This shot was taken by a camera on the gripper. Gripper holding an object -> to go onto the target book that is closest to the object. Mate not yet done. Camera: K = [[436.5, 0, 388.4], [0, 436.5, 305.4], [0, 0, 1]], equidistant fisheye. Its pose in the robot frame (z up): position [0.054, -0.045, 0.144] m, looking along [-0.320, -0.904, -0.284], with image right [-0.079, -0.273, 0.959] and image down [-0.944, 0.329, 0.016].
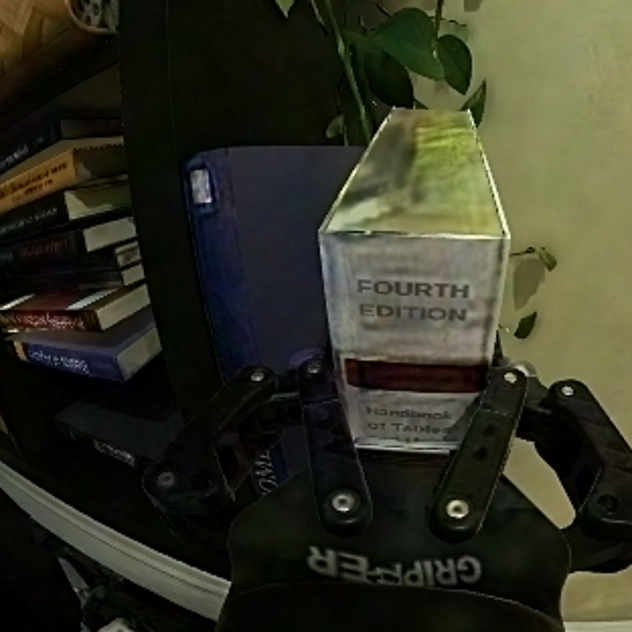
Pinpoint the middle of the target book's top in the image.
(344, 334)

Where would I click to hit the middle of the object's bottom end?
(378, 335)

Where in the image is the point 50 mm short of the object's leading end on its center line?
(461, 340)

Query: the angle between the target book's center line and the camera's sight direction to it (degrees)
68 degrees

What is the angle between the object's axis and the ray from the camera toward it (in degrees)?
83 degrees

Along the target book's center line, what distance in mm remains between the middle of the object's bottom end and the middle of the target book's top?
35.6 mm

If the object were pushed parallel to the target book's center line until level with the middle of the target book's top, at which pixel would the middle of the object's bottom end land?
(325, 333)

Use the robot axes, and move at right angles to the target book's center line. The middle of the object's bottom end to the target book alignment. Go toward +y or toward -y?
-y

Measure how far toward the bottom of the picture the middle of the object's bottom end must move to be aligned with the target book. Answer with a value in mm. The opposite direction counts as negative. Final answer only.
0.4

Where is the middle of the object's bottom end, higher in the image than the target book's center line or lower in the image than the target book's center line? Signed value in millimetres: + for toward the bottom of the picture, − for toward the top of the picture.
-0.4

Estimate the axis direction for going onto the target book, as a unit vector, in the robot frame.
[0.00, 0.00, -1.00]

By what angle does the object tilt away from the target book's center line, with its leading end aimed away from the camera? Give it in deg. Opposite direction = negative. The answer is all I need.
-11

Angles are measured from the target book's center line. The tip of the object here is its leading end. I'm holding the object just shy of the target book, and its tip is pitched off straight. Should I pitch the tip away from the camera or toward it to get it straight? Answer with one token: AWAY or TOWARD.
AWAY

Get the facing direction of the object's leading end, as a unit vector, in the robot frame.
[0.09, 0.16, -0.98]

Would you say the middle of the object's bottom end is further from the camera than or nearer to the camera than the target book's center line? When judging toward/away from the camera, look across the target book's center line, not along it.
Nearer

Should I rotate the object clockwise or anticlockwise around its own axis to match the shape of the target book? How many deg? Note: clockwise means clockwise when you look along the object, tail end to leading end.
Clockwise, 15 degrees

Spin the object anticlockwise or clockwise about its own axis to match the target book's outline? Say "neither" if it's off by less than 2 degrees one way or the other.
Clockwise

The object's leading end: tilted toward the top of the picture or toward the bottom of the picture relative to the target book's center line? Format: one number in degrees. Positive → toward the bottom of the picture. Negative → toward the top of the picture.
-1
